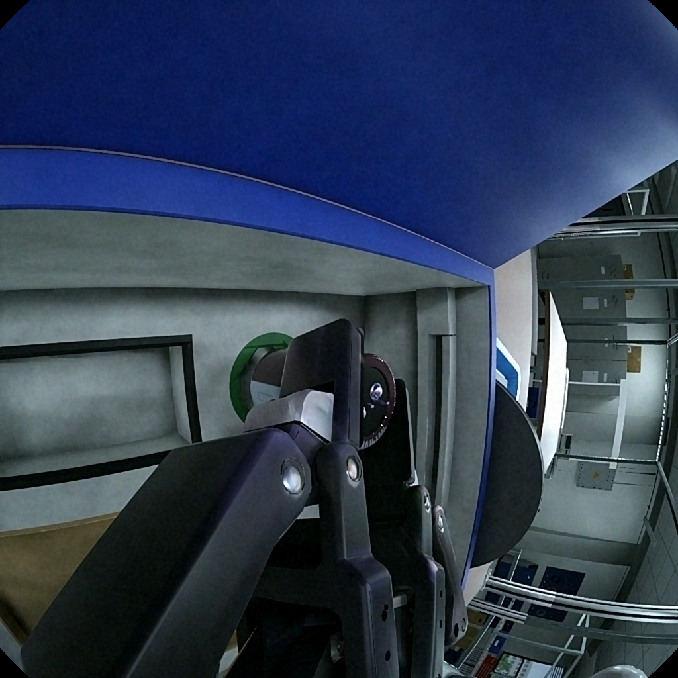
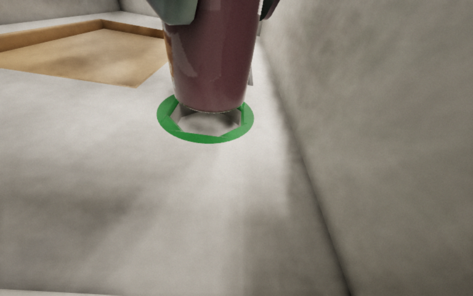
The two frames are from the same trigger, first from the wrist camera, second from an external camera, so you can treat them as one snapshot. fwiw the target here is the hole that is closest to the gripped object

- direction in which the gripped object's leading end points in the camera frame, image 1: [-0.72, -0.02, 0.70]
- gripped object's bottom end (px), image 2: [210, 95]
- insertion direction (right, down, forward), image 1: [-0.72, -0.01, 0.69]
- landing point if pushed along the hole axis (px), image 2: [210, 109]
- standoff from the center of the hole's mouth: 7 mm
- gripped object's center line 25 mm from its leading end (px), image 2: [211, 23]
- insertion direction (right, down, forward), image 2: [-0.14, 0.69, 0.71]
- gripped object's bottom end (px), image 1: [280, 384]
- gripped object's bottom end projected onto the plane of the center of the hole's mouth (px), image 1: [271, 382]

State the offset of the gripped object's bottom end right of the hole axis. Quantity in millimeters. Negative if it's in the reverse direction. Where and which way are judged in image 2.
+1

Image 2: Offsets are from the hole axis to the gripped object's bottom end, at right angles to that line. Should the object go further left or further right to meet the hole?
left
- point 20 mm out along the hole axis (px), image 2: [208, 64]

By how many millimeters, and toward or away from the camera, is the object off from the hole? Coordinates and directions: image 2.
2 mm away from the camera.

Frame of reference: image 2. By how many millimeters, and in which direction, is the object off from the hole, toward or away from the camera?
2 mm away from the camera
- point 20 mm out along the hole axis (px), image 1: [304, 389]
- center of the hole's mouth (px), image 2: [208, 110]
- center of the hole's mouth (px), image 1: [274, 383]
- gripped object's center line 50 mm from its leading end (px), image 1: [379, 404]

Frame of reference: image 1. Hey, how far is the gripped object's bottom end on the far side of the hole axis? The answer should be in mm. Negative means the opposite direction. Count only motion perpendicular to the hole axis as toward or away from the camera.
-2
